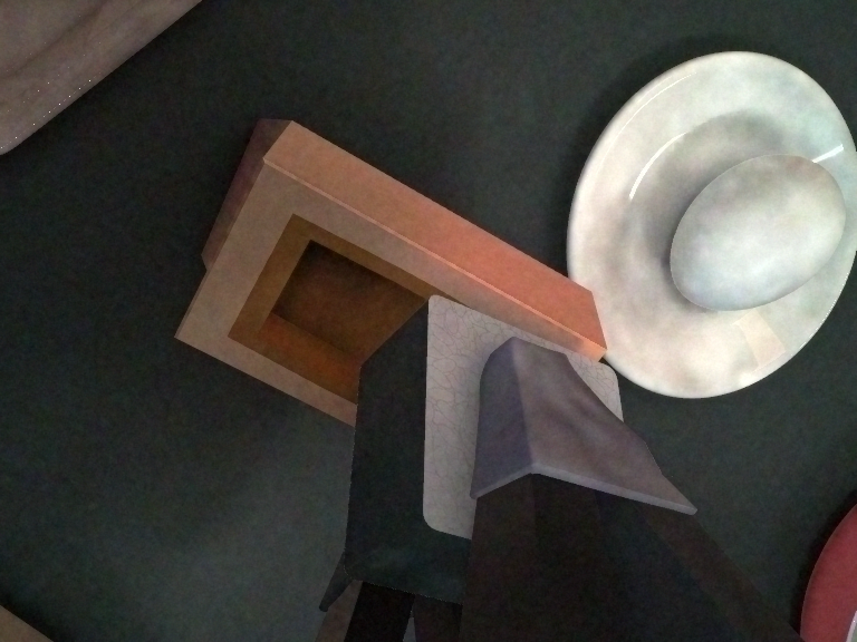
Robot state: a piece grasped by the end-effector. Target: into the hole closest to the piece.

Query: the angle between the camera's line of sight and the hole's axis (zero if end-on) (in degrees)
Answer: 30°

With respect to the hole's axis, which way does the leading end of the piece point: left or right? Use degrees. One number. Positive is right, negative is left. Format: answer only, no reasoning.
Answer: -4

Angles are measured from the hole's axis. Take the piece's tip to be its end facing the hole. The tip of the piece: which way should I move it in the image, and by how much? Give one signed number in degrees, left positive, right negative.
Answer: -4°

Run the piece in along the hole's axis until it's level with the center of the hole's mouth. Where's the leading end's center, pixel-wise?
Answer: (488, 336)

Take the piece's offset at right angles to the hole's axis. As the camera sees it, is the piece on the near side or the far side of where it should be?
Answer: the near side

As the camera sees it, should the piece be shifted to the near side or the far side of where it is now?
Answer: the far side

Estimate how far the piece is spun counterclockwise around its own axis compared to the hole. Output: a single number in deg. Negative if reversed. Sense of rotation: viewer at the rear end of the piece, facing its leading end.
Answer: -3

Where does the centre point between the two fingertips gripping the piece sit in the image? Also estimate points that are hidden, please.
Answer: (479, 435)

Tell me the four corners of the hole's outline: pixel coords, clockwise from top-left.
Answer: (311, 236), (504, 341), (437, 432), (254, 339)

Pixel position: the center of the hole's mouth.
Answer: (378, 340)

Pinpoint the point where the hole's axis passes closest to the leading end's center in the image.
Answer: (372, 367)

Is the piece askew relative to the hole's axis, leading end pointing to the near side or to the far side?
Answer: near side

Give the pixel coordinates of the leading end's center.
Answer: (488, 363)

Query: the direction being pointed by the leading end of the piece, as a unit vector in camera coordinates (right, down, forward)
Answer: [0.02, -0.80, 0.61]

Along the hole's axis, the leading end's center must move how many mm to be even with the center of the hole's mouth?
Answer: 9.0 mm
